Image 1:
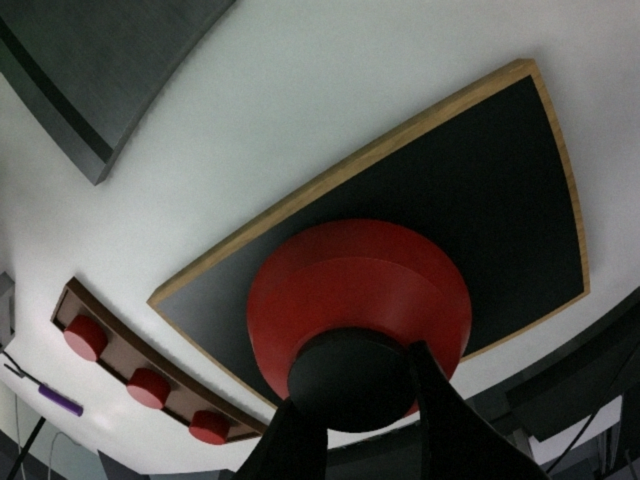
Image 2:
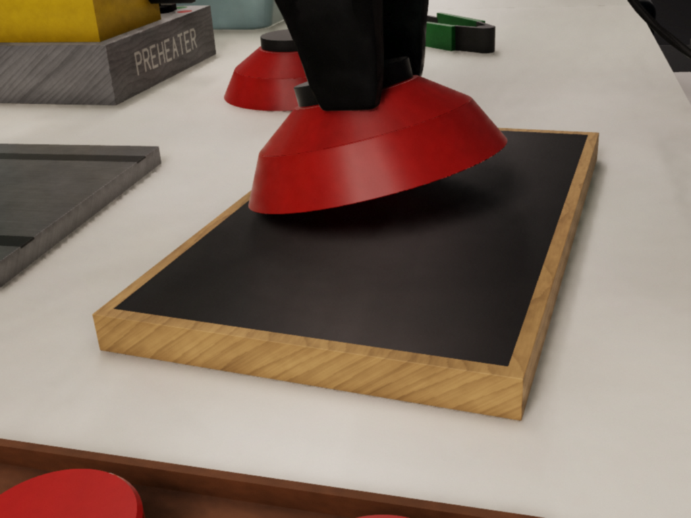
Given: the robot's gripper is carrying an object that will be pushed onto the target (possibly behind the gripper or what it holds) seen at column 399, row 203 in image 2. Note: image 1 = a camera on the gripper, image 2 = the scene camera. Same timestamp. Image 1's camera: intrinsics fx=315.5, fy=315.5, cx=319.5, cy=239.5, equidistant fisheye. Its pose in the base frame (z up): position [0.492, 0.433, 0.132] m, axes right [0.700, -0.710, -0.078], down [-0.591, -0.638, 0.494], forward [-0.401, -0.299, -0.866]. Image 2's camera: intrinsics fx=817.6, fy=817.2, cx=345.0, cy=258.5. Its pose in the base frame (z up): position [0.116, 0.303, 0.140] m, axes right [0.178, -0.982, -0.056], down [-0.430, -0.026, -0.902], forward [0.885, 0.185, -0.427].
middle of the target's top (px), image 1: (379, 309)
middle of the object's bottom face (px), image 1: (357, 333)
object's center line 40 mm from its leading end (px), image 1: (351, 392)
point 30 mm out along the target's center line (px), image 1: (383, 355)
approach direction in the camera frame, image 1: [0.08, -0.49, 0.87]
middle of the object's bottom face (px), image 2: (375, 170)
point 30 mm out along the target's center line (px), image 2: (397, 134)
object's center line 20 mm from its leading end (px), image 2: (363, 122)
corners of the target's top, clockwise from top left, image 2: (89, 314), (340, 119), (600, 132), (524, 380)
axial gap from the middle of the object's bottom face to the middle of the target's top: 17.2 mm
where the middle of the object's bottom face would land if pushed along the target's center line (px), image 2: (377, 210)
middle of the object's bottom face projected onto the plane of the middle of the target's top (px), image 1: (357, 308)

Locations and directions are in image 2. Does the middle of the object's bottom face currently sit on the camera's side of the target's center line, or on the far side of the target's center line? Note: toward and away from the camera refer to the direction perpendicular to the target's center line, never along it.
camera's side

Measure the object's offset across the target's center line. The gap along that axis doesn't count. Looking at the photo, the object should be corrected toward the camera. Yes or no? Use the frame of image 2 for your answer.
No

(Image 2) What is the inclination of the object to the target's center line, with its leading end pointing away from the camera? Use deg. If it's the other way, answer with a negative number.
-9

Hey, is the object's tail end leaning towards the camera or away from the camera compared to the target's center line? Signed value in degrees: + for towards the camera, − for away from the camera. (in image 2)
-9

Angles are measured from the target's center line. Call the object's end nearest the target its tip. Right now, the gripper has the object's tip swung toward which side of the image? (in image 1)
Right

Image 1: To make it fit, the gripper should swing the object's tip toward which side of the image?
Left
